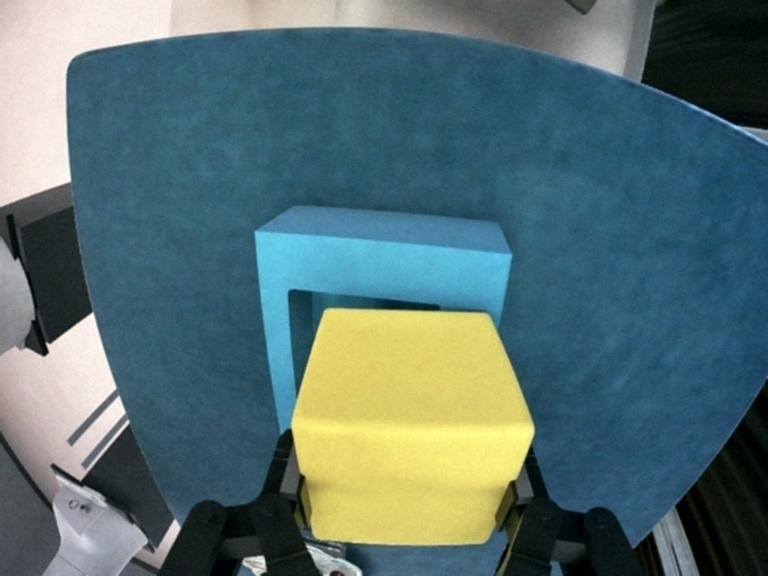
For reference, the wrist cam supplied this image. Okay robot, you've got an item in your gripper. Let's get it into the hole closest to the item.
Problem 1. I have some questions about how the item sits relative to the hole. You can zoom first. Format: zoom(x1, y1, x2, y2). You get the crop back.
zoom(180, 130, 600, 550)
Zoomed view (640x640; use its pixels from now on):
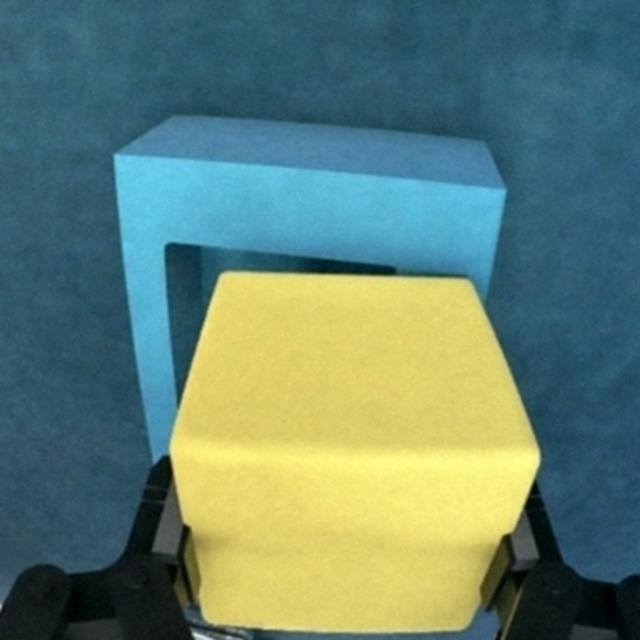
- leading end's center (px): [340, 373]
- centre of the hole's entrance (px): [274, 351]
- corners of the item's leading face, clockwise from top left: [218, 267], [471, 275], [437, 453], [232, 447]
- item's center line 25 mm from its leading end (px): [340, 429]
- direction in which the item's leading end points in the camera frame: [0.03, -0.43, 0.90]
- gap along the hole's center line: 9.2 mm
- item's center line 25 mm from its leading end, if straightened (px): [329, 428]
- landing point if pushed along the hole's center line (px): [343, 355]
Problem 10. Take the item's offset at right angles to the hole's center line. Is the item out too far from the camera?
No
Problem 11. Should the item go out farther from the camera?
Yes
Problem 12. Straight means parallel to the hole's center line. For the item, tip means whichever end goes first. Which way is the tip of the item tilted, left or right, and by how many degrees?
Left, 7 degrees
